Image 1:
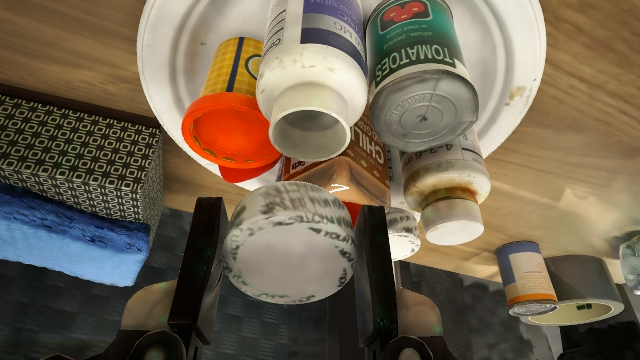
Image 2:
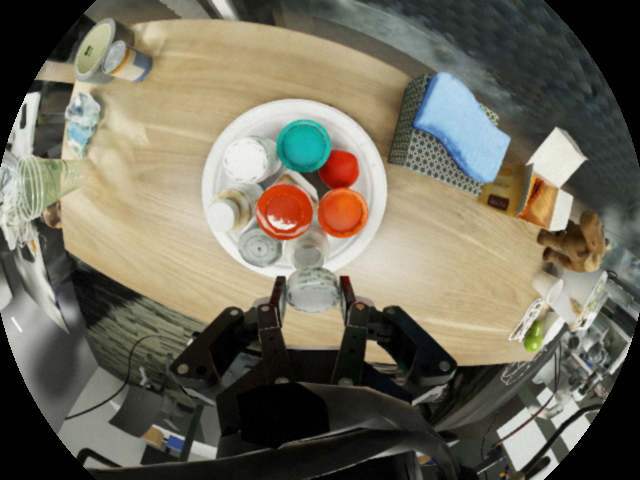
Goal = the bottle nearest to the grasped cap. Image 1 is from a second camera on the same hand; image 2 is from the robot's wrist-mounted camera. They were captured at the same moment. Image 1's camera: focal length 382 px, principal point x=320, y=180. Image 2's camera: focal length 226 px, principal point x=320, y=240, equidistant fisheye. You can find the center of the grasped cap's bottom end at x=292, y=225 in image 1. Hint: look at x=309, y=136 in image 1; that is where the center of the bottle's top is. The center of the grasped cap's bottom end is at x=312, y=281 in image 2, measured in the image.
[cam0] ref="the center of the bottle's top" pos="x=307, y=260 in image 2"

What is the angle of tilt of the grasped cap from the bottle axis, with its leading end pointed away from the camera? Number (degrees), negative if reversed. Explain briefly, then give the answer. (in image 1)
If it were straight, the grasped cap would be seen about 62° from end-on
It's seen about 43° from end-on
Its tail end leans 62 - 43 = 19° toward the camera, so its leading end points away from the camera
Answer: 19
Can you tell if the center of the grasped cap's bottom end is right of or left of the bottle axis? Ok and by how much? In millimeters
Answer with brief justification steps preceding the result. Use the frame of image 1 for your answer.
Leading end at x=292, y=225, bottle at x=309, y=136
Gap along the axis ≈ 38.1 mm
Pushed straight on, it lands at x=298, y=136
Its miss has a component of 11.1 px left
Scale that way ≈ 2.62 px/mm
Offset = 11.1 / 2.62 = 4.2 mm
Answer: left, 4.2 mm
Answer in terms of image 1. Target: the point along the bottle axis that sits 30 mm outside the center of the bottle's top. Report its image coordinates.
x=306, y=204
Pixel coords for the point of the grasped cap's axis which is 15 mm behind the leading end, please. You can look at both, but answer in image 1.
x=290, y=260
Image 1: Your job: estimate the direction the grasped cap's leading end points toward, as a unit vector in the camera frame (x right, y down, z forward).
[-0.02, -0.59, 0.81]
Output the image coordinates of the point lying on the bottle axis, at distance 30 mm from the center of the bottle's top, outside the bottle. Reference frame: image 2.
x=307, y=276
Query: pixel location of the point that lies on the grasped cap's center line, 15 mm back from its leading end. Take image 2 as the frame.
x=312, y=297
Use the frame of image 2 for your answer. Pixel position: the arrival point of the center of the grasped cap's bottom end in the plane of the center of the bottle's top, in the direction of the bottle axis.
x=311, y=259
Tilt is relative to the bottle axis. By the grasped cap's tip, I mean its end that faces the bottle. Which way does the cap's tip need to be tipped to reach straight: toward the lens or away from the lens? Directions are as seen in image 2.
Away from the lens, by 19°.
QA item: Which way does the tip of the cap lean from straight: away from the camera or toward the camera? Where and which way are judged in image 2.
The tip leans 19° toward the camera.
